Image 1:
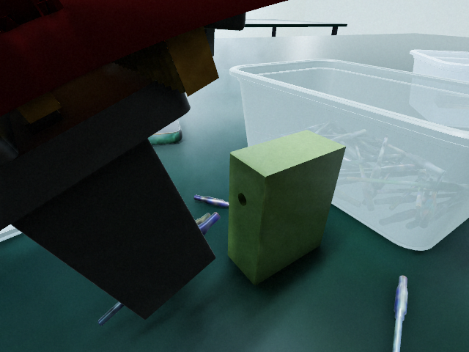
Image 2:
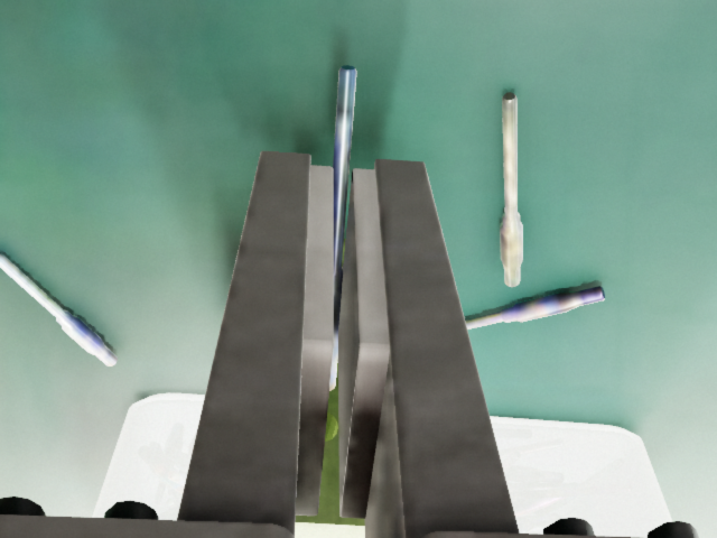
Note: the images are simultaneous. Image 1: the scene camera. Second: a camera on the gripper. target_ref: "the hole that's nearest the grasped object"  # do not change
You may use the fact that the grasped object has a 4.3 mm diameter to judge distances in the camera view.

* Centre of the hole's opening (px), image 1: (242, 199)
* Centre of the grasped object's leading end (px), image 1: (218, 214)
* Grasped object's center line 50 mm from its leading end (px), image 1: (102, 320)
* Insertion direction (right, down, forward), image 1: [0.81, -0.28, 0.51]
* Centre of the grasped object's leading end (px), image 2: (325, 386)
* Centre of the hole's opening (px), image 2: (321, 426)
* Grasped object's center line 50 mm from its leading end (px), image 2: (347, 76)
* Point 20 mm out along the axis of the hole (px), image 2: (334, 373)
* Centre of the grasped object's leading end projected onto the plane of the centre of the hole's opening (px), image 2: (318, 415)
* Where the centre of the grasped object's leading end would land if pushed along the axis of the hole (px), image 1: (242, 204)

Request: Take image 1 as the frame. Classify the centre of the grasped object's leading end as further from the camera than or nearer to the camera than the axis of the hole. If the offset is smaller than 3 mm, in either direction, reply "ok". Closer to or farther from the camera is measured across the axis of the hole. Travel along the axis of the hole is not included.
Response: ok

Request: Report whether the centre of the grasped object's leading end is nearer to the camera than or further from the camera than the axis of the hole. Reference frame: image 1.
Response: Further

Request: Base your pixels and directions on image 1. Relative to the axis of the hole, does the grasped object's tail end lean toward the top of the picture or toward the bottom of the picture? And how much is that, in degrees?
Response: Down, 19.9 degrees

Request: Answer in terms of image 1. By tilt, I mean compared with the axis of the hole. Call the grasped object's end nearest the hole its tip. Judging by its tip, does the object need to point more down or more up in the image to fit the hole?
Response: down

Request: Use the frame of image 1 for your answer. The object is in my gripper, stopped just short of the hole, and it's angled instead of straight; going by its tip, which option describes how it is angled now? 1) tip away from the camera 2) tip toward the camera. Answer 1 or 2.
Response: 2
